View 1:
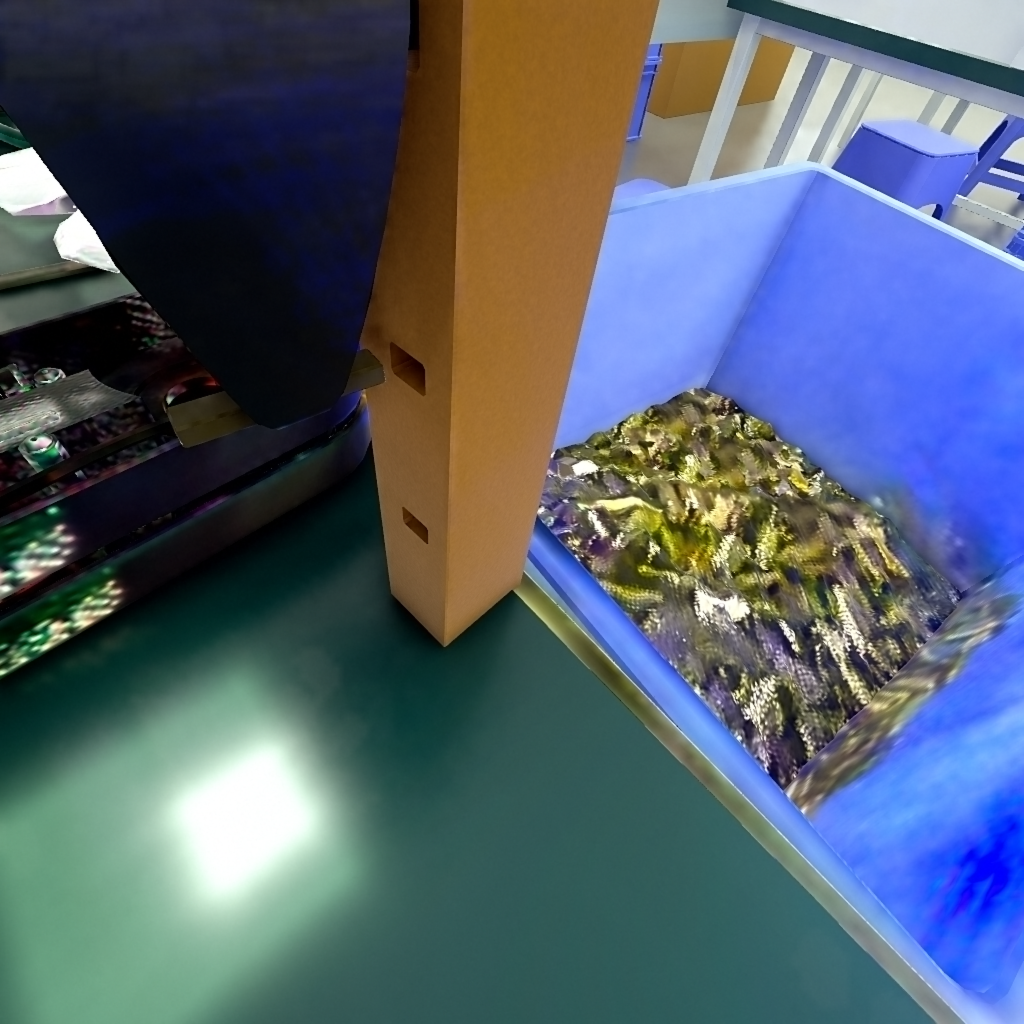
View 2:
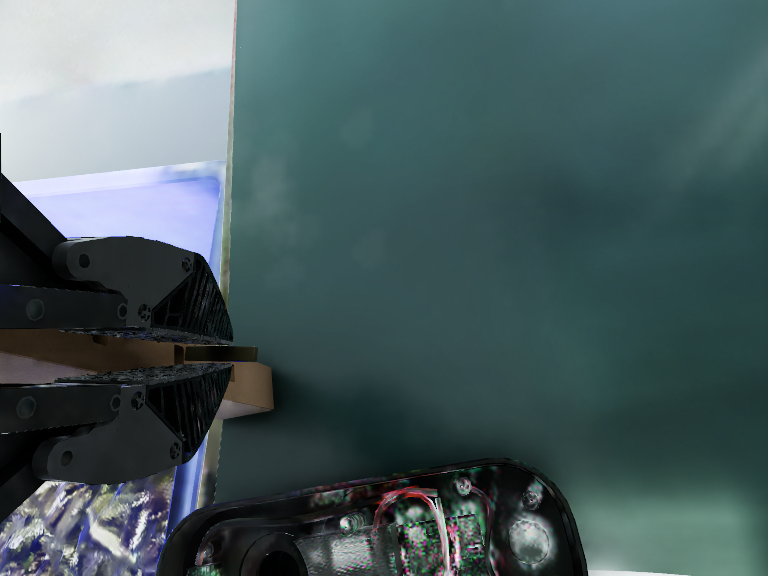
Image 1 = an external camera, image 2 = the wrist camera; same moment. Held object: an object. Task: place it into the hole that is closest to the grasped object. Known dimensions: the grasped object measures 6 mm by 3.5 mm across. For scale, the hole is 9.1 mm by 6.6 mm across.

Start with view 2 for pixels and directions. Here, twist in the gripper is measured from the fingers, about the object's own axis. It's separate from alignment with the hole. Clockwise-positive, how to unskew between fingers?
-5°
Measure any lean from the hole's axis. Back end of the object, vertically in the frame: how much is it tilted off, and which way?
11°, down
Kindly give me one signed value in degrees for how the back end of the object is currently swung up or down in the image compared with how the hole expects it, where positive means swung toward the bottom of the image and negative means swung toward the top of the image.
+11°
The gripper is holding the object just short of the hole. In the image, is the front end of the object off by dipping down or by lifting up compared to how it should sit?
up
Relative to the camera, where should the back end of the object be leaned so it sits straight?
Away from the camera
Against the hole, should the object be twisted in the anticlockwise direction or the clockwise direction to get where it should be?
clockwise
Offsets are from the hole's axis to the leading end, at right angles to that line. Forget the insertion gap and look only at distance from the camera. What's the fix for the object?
Move it away from the camera.
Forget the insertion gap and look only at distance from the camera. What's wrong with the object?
Too close to the camera.
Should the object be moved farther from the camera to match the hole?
Yes
